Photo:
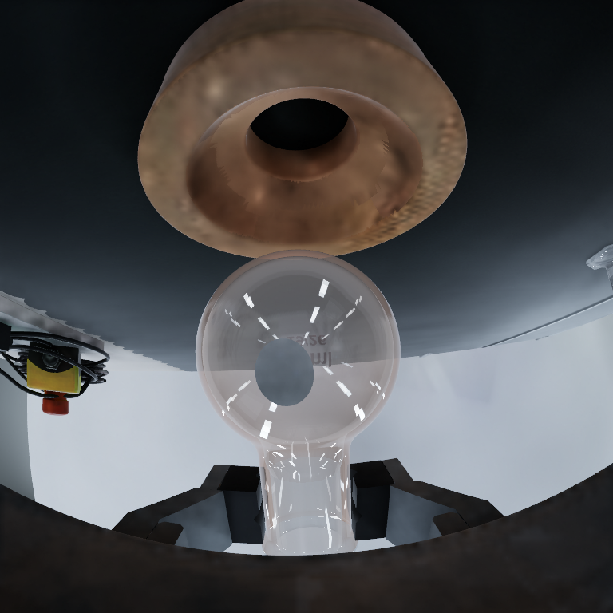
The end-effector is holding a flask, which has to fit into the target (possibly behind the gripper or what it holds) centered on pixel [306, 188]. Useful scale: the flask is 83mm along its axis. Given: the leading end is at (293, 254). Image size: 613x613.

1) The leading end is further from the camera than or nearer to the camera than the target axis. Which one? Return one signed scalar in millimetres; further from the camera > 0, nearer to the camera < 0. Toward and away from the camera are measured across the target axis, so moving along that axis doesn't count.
14.1
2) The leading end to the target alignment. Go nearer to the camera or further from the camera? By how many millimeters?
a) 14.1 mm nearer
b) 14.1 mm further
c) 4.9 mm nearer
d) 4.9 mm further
a
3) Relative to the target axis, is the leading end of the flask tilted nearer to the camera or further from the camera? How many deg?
nearer, 10°
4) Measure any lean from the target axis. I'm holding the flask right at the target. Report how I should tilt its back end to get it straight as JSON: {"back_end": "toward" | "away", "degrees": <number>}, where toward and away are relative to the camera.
{"back_end": "toward", "degrees": 10}
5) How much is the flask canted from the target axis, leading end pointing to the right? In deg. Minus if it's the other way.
1
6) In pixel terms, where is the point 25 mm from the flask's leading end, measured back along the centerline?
(297, 350)
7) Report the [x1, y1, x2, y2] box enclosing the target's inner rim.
[185, 87, 422, 245]
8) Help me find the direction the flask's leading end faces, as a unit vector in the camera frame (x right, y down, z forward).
[-0.06, -0.99, 0.13]
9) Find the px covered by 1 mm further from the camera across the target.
2.6
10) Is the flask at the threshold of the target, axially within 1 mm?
no
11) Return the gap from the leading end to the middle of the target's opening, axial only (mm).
10.2 mm
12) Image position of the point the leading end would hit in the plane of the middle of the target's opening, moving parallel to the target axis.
(291, 222)
